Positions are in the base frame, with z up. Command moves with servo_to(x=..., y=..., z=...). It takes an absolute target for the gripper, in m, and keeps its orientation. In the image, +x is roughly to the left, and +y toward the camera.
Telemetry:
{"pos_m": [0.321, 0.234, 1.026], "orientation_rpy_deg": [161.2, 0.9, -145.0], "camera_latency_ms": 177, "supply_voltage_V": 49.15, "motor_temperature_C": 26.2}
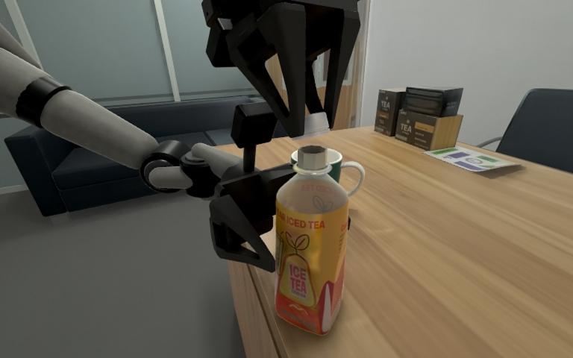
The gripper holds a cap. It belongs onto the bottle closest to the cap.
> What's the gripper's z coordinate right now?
1.026 m

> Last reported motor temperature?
26.2 C

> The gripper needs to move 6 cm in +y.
servo_to(x=0.321, y=0.294, z=1.026)
